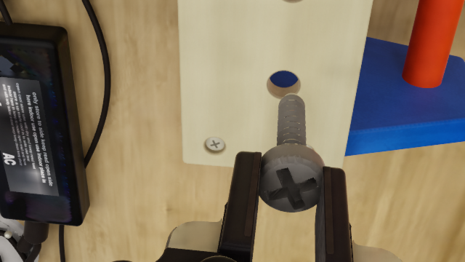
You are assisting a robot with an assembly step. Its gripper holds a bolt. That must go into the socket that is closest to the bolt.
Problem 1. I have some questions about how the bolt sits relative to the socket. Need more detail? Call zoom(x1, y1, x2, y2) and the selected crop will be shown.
zoom(230, 0, 410, 180)
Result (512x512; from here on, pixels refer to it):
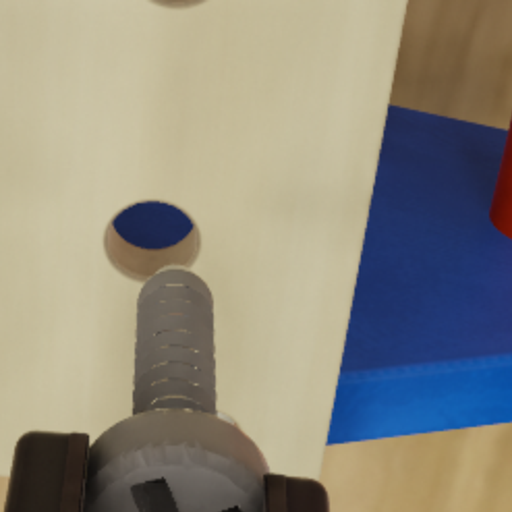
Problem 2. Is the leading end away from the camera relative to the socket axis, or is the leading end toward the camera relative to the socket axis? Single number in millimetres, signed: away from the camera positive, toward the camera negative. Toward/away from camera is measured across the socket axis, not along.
-6.5
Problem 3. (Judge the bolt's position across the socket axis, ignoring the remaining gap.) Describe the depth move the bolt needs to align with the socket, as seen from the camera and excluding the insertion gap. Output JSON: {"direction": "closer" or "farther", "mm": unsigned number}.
{"direction": "farther", "mm": 6.5}
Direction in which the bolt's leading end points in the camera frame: [0.09, -0.54, 0.84]
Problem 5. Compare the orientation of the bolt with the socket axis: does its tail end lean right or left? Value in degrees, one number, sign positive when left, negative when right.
-0.3
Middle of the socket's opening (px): [152, 242]
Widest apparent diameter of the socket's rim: 90 px
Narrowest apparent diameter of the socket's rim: 77 px
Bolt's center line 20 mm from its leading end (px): [174, 371]
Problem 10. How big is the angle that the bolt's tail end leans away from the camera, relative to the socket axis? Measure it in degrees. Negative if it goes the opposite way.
-2.8
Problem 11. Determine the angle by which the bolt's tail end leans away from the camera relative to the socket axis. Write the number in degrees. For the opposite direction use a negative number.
-2.8
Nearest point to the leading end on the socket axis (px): [148, 328]
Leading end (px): [175, 284]
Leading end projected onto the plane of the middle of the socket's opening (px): [176, 201]
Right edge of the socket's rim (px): [197, 243]
